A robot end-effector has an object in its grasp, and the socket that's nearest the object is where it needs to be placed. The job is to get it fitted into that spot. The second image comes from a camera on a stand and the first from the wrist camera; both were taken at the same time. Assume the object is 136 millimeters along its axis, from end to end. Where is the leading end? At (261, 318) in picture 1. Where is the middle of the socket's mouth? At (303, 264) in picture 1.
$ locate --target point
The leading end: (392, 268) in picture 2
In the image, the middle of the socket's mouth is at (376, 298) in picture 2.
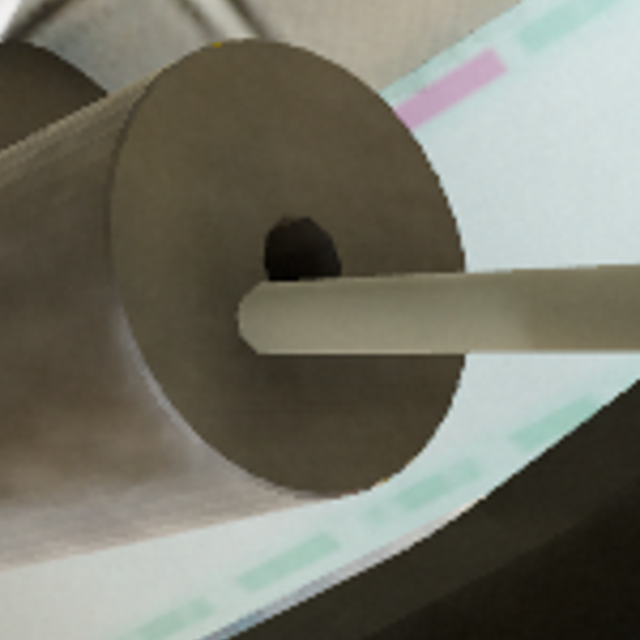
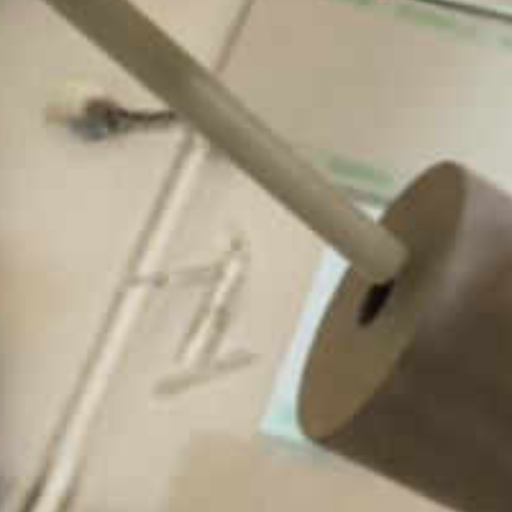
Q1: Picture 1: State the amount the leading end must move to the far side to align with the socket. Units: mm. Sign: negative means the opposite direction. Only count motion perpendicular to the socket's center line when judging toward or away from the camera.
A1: +8

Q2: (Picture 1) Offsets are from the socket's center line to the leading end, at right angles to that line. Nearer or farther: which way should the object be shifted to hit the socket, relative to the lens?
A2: Farther

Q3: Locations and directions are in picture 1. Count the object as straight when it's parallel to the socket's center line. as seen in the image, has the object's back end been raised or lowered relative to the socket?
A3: it's been lowered.

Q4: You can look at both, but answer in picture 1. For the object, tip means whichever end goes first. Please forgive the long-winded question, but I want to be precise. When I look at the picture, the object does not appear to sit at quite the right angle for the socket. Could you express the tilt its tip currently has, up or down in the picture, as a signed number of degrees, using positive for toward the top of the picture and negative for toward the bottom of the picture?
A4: +11°
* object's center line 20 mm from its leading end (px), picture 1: (453, 313)
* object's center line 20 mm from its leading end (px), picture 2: (250, 143)
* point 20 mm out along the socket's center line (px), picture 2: (220, 211)
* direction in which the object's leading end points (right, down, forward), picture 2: [0.69, 0.58, 0.44]
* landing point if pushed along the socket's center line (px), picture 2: (409, 277)
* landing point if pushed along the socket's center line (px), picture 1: (243, 324)
